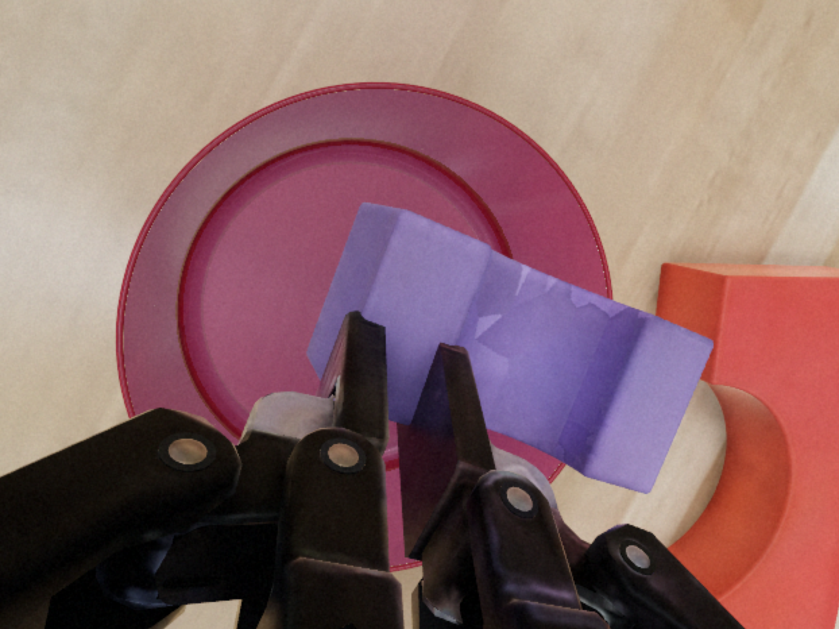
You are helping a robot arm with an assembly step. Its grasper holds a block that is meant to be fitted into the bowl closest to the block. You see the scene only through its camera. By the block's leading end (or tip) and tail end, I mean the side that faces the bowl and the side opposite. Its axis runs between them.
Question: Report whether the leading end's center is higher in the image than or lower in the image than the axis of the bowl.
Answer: Higher
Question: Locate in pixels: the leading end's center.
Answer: (477, 331)
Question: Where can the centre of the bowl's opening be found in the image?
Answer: (396, 348)
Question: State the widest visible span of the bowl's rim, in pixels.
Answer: 496
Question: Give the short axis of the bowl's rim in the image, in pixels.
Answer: 471
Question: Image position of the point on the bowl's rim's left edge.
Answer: (123, 373)
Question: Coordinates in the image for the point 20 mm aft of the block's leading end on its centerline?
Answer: (507, 349)
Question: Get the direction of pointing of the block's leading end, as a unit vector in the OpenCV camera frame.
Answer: [-0.35, -0.24, 0.90]
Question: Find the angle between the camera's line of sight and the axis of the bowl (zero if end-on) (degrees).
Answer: 19
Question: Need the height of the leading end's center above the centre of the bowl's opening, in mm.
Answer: 0.8
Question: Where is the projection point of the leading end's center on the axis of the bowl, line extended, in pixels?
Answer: (397, 349)
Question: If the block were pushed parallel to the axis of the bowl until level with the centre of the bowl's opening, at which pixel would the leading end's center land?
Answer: (476, 330)
